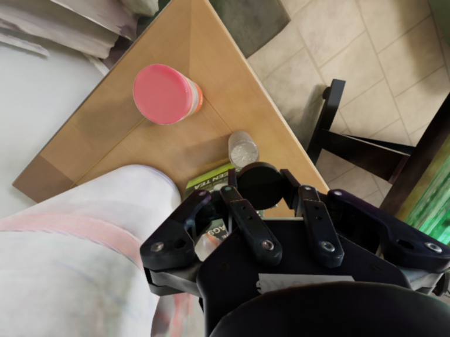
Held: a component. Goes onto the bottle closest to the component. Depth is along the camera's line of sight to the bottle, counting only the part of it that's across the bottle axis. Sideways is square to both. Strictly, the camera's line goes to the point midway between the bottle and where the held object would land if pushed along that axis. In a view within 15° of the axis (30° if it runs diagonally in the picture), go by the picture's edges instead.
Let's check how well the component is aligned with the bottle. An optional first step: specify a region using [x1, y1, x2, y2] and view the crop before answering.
[200, 110, 300, 210]
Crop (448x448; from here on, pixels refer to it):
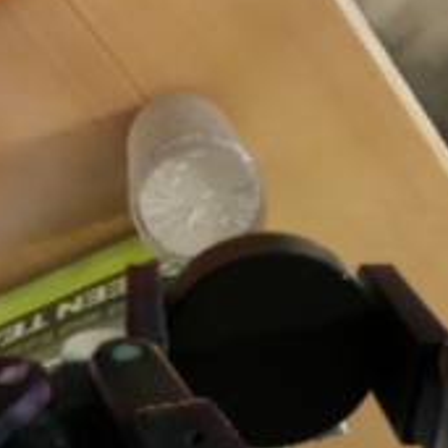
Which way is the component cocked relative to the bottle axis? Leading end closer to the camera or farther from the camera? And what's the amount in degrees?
0 degrees
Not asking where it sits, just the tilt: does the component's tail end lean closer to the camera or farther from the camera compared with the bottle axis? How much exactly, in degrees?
0 degrees
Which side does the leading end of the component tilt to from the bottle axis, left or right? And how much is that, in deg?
0 degrees
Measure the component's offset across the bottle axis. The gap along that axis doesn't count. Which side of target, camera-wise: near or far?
Far.
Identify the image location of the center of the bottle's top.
[197, 202]
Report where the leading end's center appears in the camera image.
[260, 329]
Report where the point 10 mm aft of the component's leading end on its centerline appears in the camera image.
[268, 352]
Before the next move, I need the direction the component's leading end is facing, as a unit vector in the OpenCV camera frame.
[0.01, -0.39, 0.92]
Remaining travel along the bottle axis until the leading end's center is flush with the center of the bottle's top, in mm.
Can't tell exactly from this far: about 68 to 93 mm. A closer look would settle it.
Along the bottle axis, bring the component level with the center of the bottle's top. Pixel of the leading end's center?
[214, 206]
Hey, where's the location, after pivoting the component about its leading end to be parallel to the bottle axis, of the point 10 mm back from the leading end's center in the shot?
[268, 352]
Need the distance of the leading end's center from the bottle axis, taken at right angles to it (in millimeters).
5.6 mm
